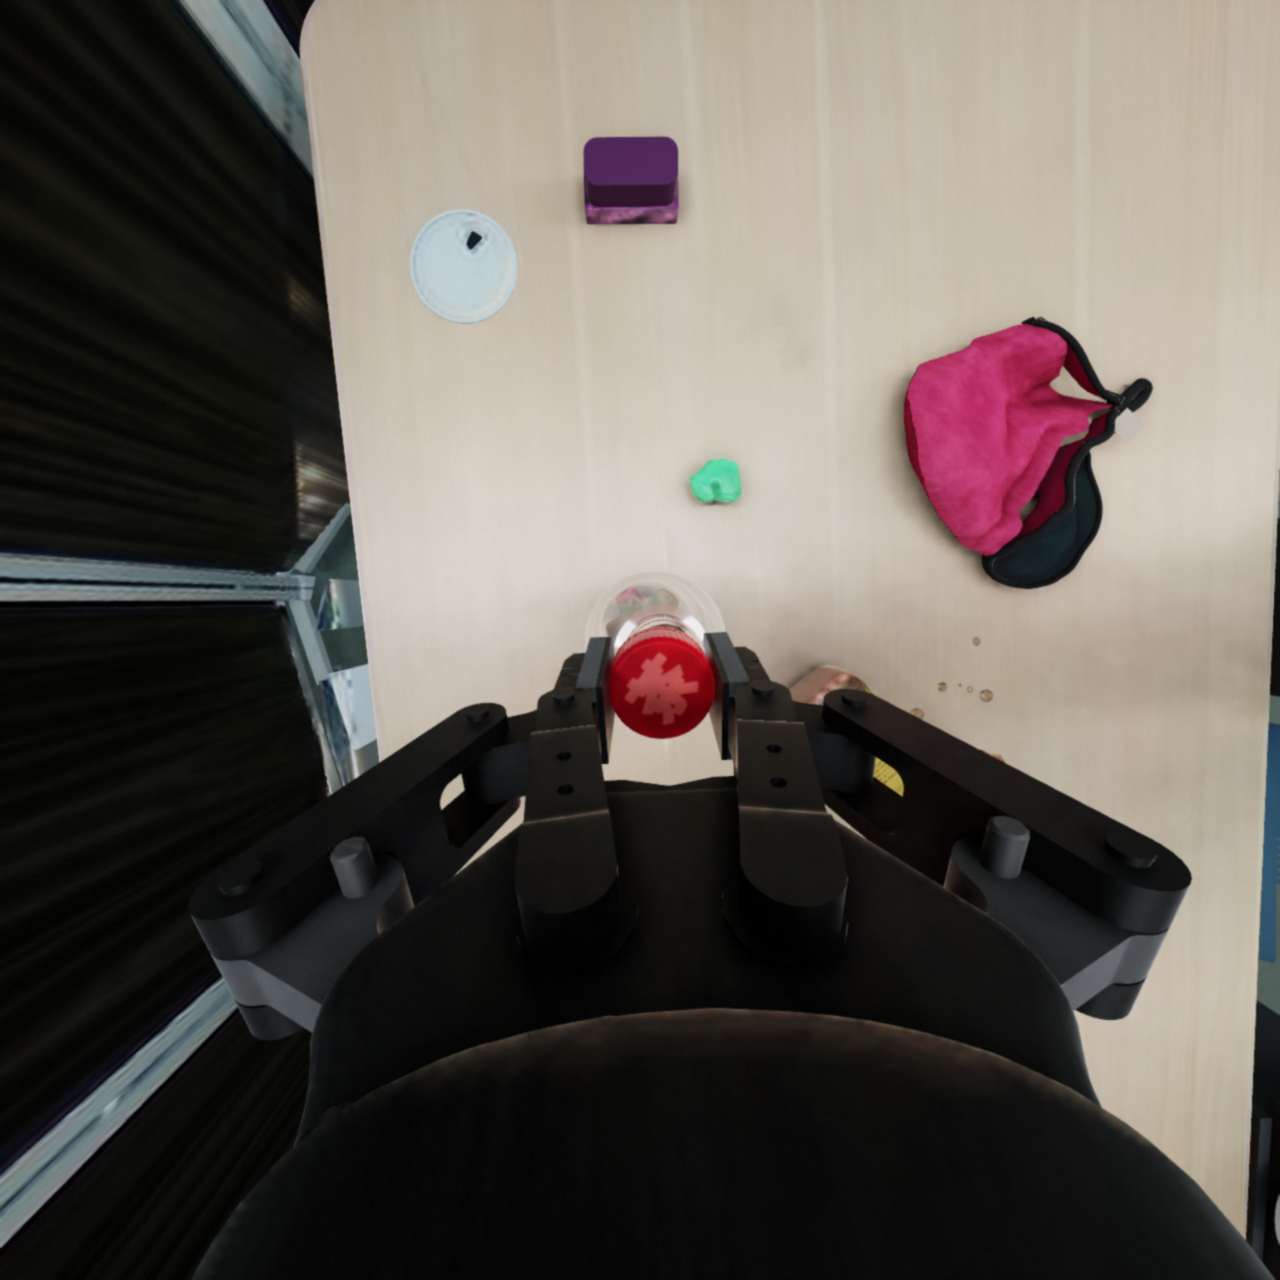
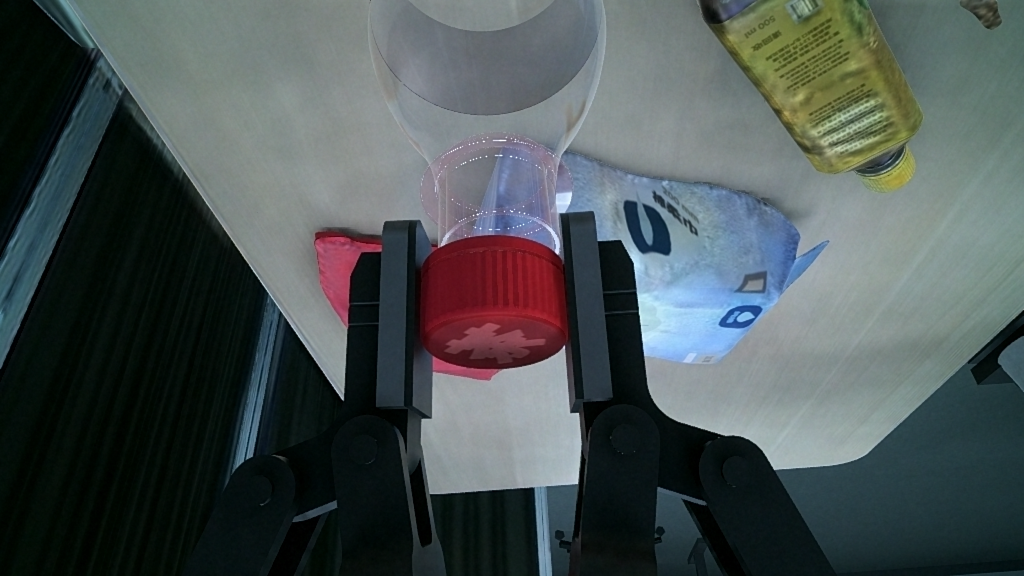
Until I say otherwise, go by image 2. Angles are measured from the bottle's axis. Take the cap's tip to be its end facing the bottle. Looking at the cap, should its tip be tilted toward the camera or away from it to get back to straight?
away
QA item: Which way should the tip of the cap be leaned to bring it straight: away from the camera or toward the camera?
The tip should be leaned 6° away from the camera.
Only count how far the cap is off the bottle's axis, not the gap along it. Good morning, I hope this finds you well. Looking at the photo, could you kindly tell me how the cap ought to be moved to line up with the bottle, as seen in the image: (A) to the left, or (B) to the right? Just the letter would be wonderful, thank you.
B
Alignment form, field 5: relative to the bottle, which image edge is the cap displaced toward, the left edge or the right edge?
Left edge
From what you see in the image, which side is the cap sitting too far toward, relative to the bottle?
The left
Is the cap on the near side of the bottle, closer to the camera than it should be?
No
